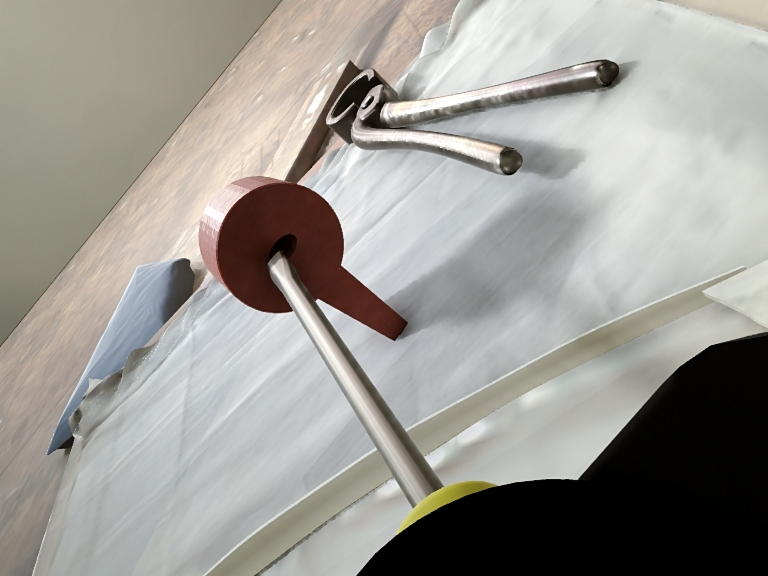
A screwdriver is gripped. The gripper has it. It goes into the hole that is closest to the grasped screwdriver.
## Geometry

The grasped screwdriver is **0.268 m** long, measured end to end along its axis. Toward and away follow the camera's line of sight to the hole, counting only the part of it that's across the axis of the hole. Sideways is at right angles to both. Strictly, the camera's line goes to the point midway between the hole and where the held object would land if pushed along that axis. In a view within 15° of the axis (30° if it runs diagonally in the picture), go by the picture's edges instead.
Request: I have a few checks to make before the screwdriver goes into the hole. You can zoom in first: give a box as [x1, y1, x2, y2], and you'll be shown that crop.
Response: [210, 210, 310, 310]
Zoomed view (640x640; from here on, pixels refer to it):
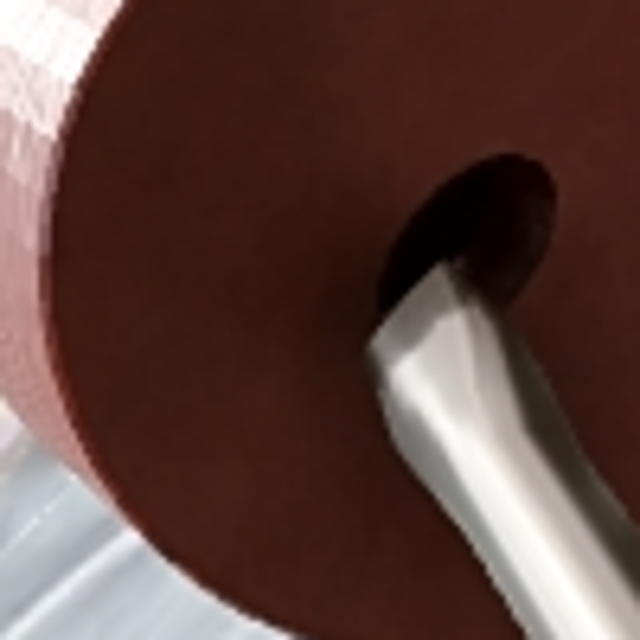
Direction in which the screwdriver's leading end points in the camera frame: [-0.35, -0.36, 0.86]
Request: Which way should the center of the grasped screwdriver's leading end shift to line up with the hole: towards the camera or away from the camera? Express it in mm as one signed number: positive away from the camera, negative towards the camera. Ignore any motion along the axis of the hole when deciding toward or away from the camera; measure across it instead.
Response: 2.1
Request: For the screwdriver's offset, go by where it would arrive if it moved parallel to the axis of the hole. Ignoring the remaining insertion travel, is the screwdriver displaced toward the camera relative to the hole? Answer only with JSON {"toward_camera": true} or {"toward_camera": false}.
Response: {"toward_camera": true}
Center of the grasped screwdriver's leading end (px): (405, 310)
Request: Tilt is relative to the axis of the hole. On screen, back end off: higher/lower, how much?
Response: Lower, 9.5°
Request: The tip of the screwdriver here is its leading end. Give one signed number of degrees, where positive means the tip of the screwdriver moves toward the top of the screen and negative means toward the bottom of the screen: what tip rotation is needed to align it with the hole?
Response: -9.5
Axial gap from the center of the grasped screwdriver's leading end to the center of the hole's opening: 1.7 mm
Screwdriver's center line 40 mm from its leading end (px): (573, 567)
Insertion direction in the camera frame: [-0.43, -0.21, 0.88]
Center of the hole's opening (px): (467, 253)
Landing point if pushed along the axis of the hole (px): (397, 305)
